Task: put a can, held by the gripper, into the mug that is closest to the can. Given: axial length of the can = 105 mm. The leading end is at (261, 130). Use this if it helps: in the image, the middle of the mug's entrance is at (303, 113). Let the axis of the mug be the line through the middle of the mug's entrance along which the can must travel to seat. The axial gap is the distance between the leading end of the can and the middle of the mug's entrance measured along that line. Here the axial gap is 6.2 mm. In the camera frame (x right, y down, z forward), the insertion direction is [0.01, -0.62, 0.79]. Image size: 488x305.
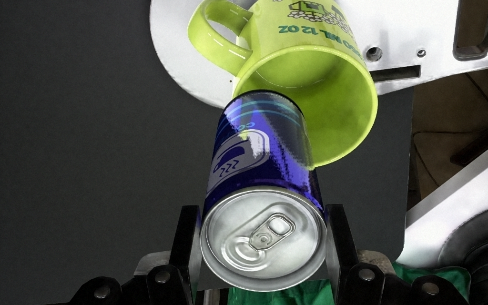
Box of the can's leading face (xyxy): [217, 88, 306, 168]
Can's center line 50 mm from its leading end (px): (262, 173)
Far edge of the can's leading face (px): (266, 168)
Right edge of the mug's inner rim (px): (373, 106)
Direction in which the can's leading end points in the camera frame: [0.03, -0.47, 0.88]
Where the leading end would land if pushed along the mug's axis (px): (261, 124)
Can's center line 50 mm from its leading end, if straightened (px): (263, 187)
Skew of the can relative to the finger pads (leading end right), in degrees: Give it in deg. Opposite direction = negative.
0
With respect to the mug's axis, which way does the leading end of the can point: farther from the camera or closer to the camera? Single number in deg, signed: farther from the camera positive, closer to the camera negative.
10
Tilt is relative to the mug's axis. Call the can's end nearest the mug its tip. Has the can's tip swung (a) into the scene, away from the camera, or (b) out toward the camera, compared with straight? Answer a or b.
a
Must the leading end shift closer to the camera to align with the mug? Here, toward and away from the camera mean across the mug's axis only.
Yes
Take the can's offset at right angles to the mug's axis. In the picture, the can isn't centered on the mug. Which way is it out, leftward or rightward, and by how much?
Leftward, 25.4 mm
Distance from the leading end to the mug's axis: 25.9 mm
